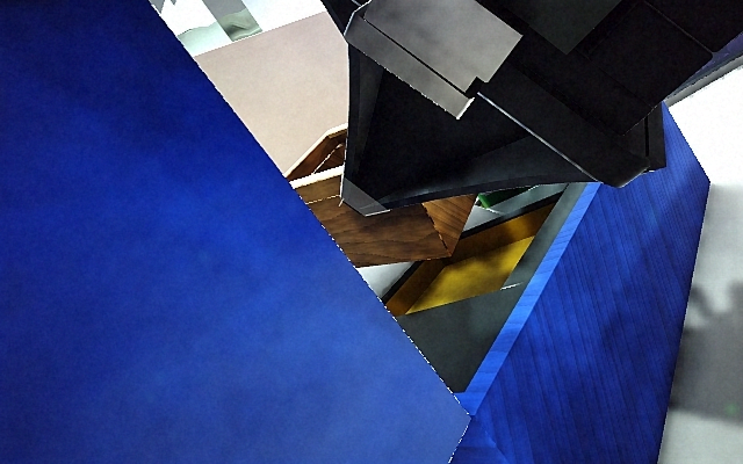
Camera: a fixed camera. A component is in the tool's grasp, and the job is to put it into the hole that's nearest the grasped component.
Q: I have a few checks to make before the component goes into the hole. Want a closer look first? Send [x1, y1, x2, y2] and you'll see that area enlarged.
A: [240, 0, 650, 410]
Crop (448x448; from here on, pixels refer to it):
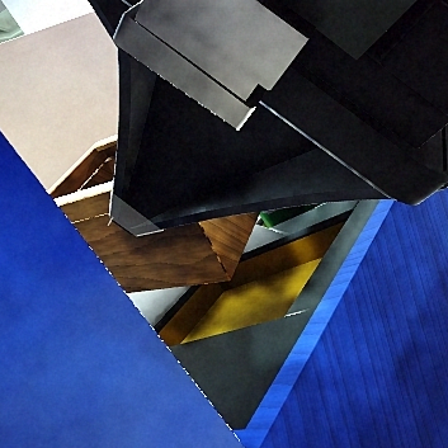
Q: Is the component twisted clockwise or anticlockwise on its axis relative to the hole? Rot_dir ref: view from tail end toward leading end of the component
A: anticlockwise
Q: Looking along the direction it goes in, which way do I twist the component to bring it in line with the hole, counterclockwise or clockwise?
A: Twist it 5.6° clockwise.
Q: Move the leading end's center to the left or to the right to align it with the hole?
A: right
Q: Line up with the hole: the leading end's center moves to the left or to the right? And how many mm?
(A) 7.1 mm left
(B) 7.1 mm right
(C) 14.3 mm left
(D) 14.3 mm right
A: B
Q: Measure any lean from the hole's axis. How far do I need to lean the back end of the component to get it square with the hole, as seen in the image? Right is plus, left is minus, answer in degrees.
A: -5.2°
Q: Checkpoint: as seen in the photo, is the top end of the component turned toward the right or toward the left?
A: right
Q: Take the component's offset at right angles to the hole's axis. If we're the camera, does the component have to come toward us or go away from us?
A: toward us
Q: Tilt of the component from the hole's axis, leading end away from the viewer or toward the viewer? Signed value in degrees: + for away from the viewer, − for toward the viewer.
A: +17.9
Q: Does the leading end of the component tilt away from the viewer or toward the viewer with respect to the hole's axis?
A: away
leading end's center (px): [177, 243]
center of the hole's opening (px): [235, 286]
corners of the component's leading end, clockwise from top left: [141, 218], [272, 187], [230, 281], [83, 299]
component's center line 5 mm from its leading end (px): [170, 231]
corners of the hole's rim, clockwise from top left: [207, 268], [353, 208], [283, 316], [126, 357]
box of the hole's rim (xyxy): [126, 208, 353, 357]
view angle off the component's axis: 63.6°
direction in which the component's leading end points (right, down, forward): [0.47, 0.77, 0.43]
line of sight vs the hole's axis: 73.8°
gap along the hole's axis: 16.1 mm
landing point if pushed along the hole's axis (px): [205, 283]
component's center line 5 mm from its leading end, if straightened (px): [168, 230]
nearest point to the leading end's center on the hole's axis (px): [203, 239]
